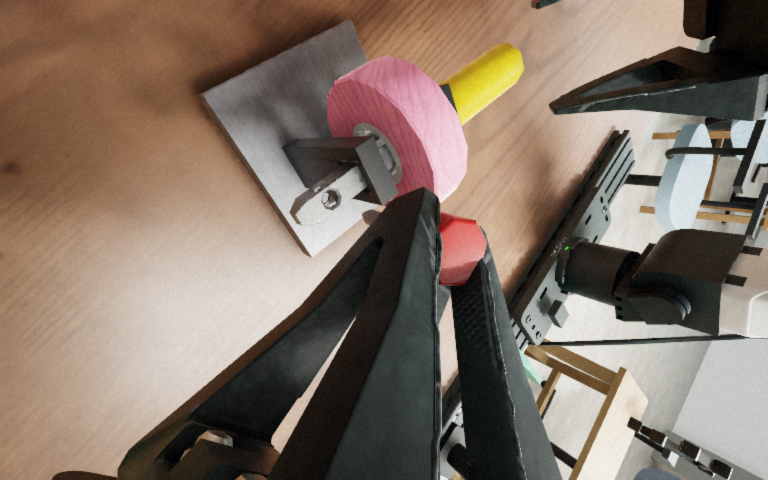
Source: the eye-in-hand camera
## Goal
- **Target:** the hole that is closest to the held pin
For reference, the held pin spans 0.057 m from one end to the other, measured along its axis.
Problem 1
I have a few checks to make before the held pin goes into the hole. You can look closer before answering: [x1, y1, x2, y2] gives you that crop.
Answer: [300, 150, 410, 260]
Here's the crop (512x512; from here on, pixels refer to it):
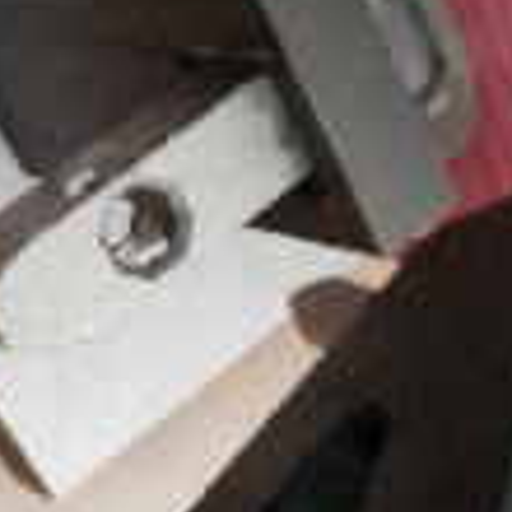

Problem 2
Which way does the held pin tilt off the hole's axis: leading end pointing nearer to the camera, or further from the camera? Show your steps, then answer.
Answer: If it were straight, the held pin would be seen about 34° from end-on
It's seen about 23° from end-on
Its tail end leans 34 - 23 = 11° nearer to the camera, so its leading end points further from the camera
=> further

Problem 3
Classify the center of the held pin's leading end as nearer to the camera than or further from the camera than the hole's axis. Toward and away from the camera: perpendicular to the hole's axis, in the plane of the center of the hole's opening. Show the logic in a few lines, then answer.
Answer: Leading end at (302, 302), hole at (147, 227)
Gap along the axis ≈ 25.4 mm
Pushed straight in, it lands at (147, 257)
Its miss has a component of 7.9 px further from the camera
Scale that way ≈ 9.98 px/mm
Offset = 7.9 / 9.98 = 0.8 mm
=> further

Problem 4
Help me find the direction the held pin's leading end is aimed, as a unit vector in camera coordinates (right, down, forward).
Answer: [-0.41, -0.21, 0.89]
